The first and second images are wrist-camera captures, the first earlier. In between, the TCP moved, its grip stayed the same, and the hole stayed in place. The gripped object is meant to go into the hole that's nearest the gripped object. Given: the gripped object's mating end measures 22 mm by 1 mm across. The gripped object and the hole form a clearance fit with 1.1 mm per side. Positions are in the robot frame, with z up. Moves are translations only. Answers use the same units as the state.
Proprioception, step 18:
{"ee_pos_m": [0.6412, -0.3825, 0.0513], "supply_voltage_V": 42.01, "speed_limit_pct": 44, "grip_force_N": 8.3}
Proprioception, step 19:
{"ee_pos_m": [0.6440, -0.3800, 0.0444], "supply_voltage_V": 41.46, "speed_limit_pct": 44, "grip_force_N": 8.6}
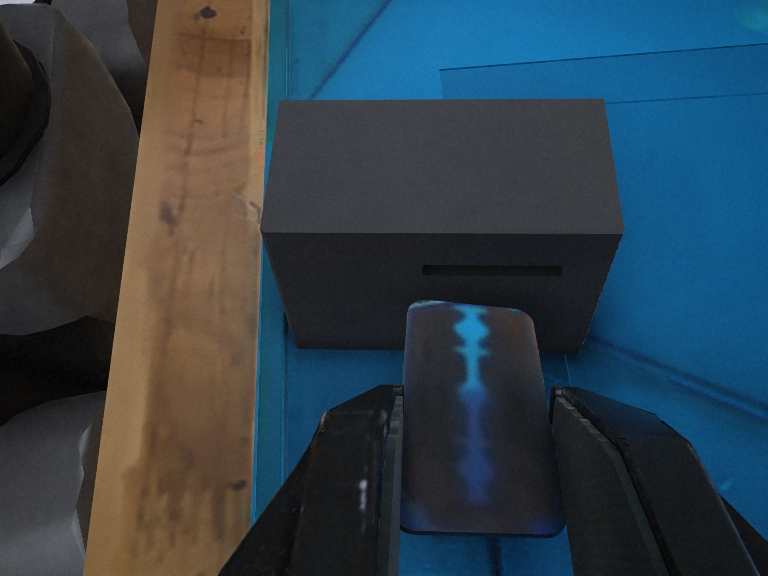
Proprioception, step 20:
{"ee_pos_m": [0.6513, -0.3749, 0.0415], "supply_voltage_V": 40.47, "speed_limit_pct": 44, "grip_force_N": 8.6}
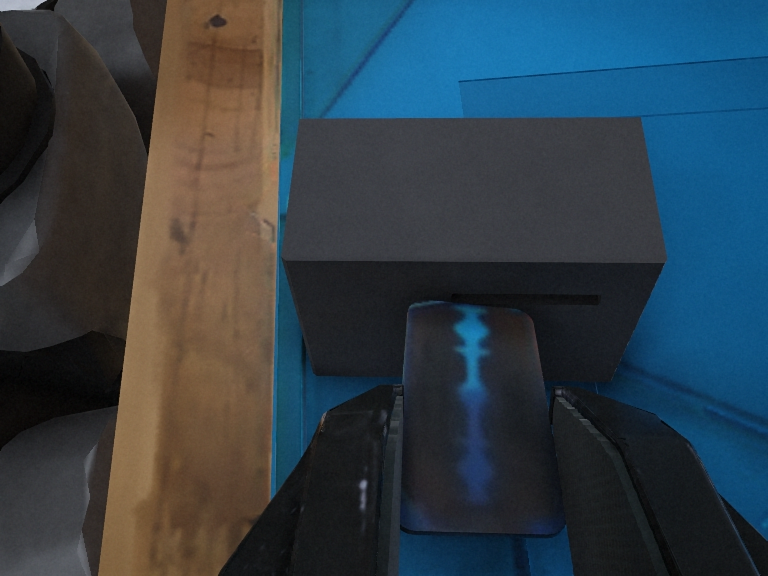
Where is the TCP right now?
[0.6513, -0.3749, 0.0415]
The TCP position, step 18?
[0.6412, -0.3825, 0.0513]
